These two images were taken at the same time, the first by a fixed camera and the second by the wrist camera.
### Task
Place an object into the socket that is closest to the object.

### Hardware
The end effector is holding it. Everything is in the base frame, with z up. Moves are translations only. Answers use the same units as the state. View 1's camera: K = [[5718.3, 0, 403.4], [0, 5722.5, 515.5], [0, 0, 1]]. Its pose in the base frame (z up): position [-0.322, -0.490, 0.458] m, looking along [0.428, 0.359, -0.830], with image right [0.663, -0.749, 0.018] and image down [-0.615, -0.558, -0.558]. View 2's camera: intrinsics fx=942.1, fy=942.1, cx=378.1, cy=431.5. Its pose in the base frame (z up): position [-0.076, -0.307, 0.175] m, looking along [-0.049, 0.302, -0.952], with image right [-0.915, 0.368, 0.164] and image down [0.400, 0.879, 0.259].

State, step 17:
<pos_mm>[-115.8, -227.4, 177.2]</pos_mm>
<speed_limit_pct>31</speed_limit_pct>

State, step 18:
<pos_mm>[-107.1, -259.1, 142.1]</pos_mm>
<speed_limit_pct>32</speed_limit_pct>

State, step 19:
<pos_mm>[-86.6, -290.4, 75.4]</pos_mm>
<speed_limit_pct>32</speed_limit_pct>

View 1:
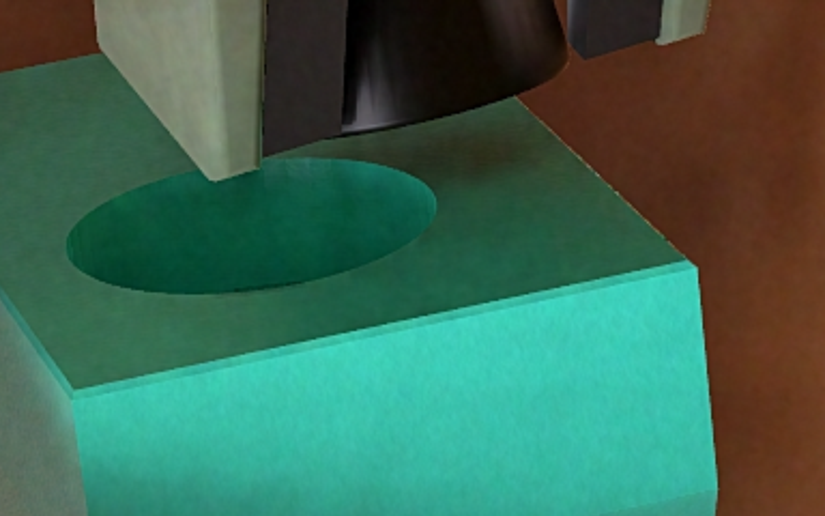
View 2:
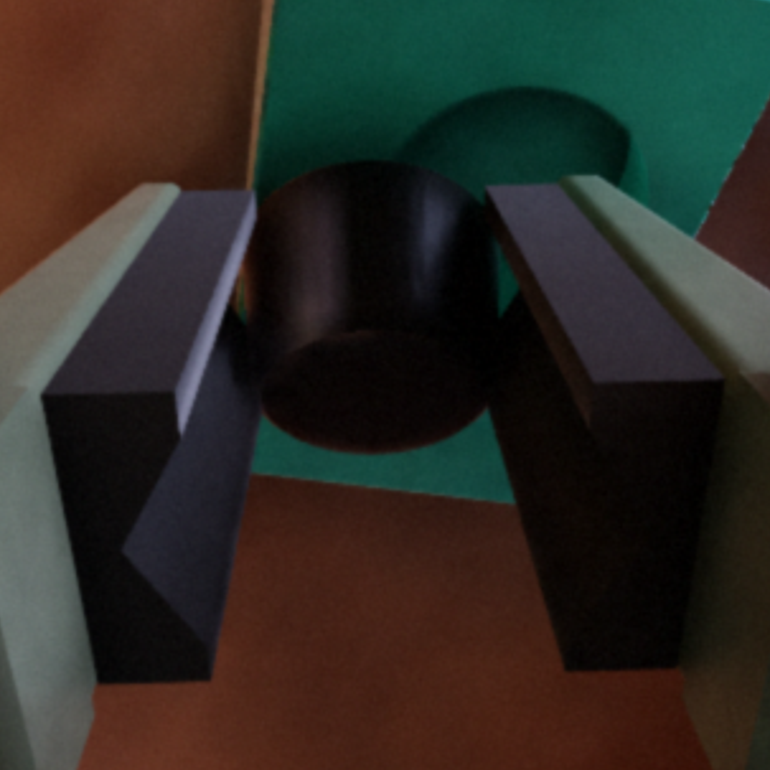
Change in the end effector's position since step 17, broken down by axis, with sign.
[29.2, -63.0, -101.8]

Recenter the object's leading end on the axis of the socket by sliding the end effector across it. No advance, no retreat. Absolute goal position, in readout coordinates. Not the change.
[-101.8, -284.7, 78.2]

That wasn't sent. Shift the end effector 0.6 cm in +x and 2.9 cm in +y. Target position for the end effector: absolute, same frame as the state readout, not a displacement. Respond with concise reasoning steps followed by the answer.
Now at [-86.6, -290.4, 75.4]
Move by [6.0, 29.0, 0.0]
x: -86.6 + 6.0 = -80.6
y: -290.4 + 29.0 = -261.4
z: 75.4 + 0.0 = 75.4
=> [-80.6, -261.4, 75.4]
